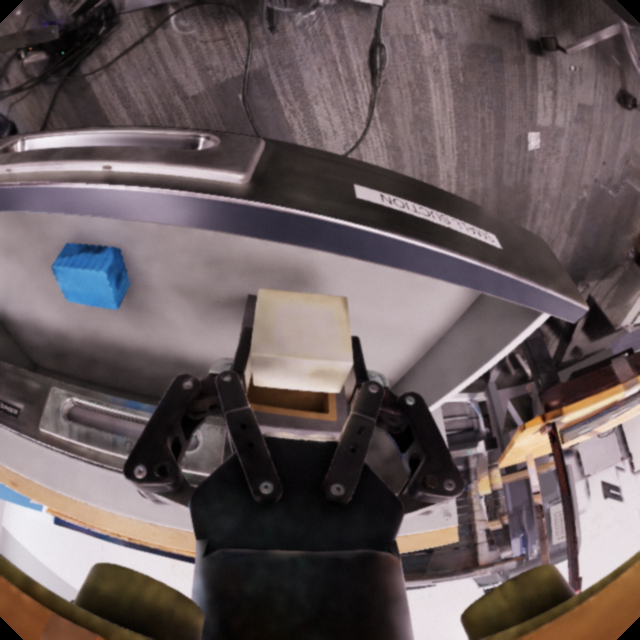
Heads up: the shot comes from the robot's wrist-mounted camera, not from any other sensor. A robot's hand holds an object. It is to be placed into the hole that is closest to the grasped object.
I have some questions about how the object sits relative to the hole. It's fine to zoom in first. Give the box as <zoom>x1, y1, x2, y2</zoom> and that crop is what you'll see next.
<zoom>180, 310, 340, 470</zoom>
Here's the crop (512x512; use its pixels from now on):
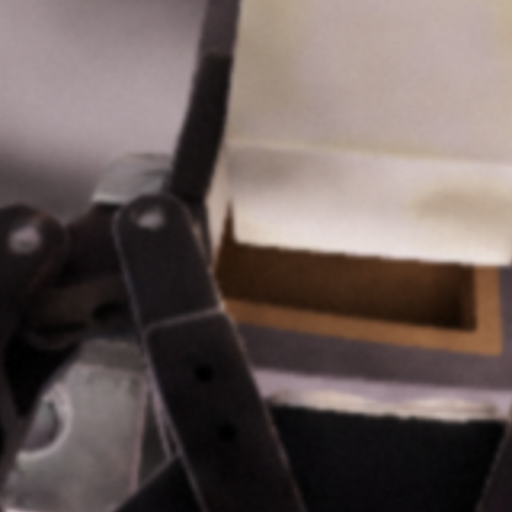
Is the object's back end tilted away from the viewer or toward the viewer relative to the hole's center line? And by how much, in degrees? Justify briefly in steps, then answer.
If it were straight, the object would be seen about 33° from end-on
It's seen about 29° from end-on
Its back end leans 33 - 29 = 4° toward the viewer, so its leading end points away from the viewer
Answer: Toward, 4°
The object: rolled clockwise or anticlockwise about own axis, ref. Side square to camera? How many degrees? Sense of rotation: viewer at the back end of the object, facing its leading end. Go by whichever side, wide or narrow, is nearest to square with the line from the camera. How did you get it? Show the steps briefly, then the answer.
Across its leading end, its midline runs from x=243, y=143 to x=507, y=164
Square to the camera, that would run from x=245, y=129 to x=506, y=178
So it's rolled about 7° anticlockwise
Answer: Anticlockwise, 7°
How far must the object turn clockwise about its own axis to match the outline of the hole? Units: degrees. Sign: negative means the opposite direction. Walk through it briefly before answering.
Across its leading end, its midline runs from x=243, y=143 to x=507, y=164
Matched to the hole, that would run from x=243, y=142 to x=507, y=165
So it's rolled about 1° anticlockwise
Answer: 1
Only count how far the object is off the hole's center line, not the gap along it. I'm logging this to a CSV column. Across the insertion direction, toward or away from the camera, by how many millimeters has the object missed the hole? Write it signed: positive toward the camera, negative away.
-2.5
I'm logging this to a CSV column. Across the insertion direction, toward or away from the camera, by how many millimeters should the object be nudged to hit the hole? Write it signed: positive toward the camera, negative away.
2.5
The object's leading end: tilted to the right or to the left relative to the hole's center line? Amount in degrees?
Right, 6°
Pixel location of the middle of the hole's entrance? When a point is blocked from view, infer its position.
x=350, y=215
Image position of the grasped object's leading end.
x=376, y=154
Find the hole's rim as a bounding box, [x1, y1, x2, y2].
[208, 103, 476, 332]
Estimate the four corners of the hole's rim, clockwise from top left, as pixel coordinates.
x=236, y=103, x=473, y=140, x=476, y=332, x=208, y=300
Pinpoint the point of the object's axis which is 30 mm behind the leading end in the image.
x=391, y=74
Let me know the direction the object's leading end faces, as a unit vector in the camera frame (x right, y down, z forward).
[-0.15, 0.58, 0.80]
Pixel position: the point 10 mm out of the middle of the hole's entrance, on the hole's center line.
x=359, y=194
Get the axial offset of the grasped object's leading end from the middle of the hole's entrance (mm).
23.1 mm
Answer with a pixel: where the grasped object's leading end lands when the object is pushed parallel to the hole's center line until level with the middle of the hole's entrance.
x=354, y=206
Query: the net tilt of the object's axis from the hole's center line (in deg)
7°
